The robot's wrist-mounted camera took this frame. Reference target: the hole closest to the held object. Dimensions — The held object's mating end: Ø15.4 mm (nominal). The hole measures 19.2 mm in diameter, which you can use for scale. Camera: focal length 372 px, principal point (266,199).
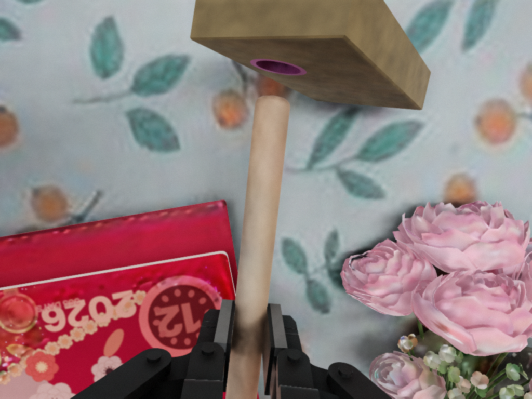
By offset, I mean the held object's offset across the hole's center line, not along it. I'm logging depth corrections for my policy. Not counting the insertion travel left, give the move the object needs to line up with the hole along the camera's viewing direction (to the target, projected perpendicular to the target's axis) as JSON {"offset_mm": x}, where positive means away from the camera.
{"offset_mm": -4}
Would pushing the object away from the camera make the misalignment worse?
Yes
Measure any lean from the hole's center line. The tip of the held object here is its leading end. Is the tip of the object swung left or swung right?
It's swung left.
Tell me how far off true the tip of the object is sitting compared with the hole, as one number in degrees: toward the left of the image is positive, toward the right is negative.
4°
